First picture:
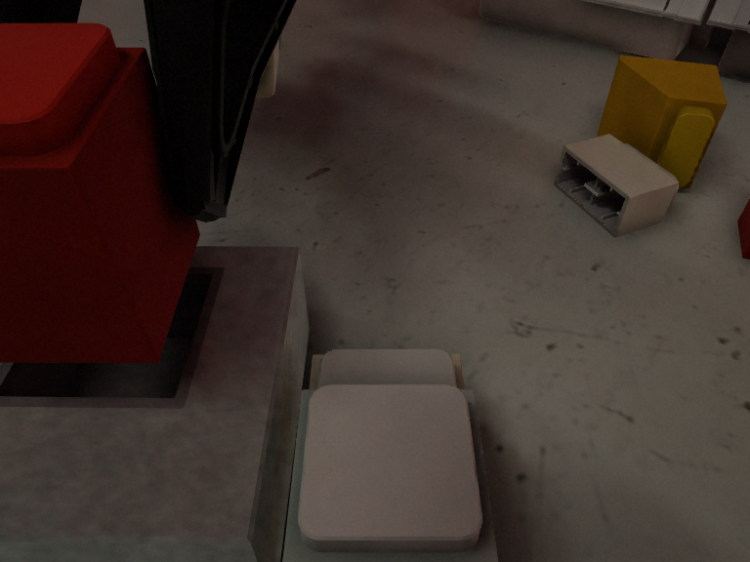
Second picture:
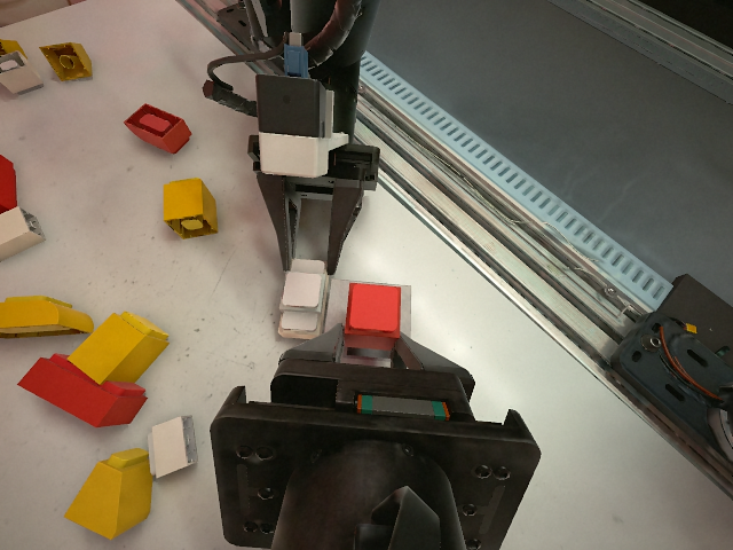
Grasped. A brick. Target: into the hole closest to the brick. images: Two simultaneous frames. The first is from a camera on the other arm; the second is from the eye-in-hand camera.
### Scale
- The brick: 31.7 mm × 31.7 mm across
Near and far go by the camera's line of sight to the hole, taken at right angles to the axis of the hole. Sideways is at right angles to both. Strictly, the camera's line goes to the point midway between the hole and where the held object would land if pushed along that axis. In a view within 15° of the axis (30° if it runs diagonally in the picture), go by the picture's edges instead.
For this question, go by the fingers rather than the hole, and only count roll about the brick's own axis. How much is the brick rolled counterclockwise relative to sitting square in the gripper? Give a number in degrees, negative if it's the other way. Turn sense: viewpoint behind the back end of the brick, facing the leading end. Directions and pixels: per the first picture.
0

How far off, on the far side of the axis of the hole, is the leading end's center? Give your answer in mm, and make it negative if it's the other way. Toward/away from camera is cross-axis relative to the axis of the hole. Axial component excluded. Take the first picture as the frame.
-3

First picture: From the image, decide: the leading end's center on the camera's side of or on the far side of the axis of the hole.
camera's side

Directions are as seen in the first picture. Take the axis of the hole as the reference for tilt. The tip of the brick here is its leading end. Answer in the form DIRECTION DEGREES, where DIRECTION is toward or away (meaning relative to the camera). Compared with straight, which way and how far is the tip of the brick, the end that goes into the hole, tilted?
away 2

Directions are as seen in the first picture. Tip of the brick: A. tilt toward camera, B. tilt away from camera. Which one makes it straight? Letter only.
A

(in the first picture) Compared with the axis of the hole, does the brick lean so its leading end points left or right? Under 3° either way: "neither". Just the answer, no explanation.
neither

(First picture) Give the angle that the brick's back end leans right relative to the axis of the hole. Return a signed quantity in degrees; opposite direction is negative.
-1
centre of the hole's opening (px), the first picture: (114, 329)
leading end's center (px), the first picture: (94, 292)
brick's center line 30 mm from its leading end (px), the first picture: (22, 150)
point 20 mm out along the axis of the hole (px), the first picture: (79, 254)
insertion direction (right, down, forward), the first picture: [0.00, 0.72, 0.69]
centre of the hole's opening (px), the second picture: (370, 334)
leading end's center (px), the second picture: (369, 326)
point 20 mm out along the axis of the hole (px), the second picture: (372, 328)
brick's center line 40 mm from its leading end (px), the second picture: (374, 308)
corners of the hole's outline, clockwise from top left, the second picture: (350, 311), (392, 314), (391, 358), (346, 354)
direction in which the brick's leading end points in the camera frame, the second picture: [-0.06, 0.42, 0.91]
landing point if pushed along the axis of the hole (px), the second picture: (368, 330)
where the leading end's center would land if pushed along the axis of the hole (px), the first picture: (117, 340)
